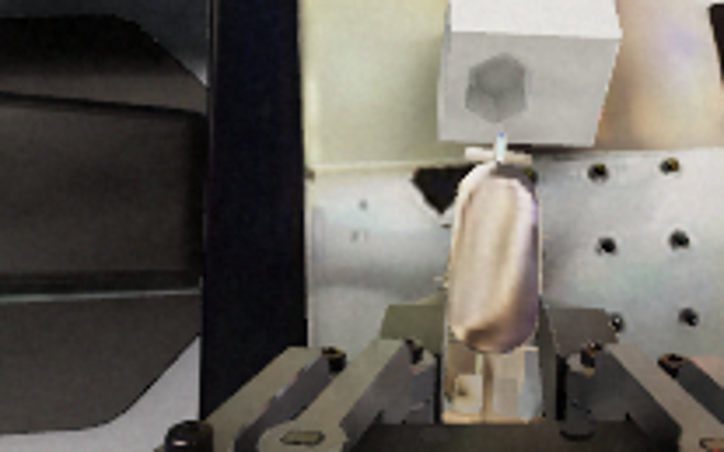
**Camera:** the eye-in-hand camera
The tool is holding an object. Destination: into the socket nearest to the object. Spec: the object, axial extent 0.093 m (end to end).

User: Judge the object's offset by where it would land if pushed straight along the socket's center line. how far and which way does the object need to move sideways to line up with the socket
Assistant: 2 mm right
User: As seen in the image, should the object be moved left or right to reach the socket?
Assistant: Right
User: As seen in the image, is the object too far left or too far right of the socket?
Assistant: Too far left
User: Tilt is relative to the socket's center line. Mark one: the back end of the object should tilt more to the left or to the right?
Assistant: right
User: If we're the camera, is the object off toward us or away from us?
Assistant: away from us
